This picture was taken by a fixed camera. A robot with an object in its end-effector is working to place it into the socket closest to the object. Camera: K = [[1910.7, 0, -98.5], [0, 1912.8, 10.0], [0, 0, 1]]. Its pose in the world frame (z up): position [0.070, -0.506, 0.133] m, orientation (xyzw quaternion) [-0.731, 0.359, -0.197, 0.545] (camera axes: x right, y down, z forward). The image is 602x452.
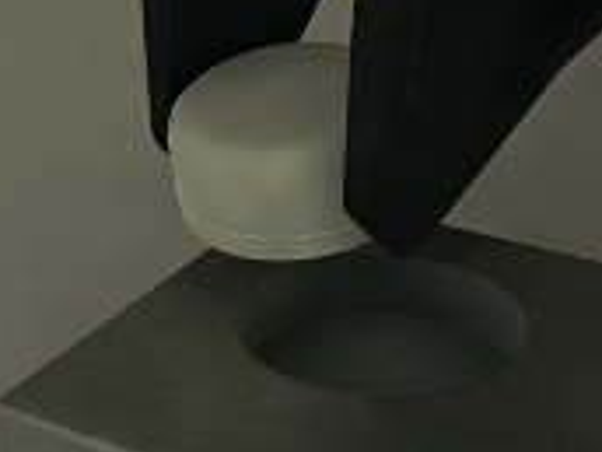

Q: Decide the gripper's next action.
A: Tilt the object's upper end 7.3° to the right and 8.5° further from the camera, pivoting on its lower end. Move the object 7.8 mm to the right and 18.8 mm nearer to the camera. Then guide it straight in.
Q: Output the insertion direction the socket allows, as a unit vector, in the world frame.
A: [0.00, 0.00, -1.00]
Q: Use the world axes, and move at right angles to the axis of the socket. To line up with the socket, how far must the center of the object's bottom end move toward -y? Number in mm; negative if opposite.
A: 16.3
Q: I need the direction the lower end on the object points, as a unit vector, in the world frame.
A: [0.19, -0.03, -0.98]
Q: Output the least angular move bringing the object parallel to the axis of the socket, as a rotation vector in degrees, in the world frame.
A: [2, 11, 0]
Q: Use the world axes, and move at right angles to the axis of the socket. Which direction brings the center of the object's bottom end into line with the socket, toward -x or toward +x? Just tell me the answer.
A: -x
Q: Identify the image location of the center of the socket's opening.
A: [377, 319]
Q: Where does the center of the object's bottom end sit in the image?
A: [301, 187]
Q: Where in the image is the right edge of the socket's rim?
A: [526, 320]
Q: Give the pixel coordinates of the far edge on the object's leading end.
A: [299, 123]
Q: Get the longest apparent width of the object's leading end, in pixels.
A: 248 px
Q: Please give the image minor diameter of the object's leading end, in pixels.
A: 135 px
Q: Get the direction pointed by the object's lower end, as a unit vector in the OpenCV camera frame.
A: [0.25, 0.87, 0.43]
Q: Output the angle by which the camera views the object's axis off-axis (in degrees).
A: 56.8°
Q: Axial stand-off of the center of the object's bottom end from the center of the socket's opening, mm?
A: 6.9 mm
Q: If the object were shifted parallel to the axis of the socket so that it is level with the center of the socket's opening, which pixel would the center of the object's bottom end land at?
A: [303, 241]
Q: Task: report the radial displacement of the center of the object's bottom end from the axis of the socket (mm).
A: 20.4 mm
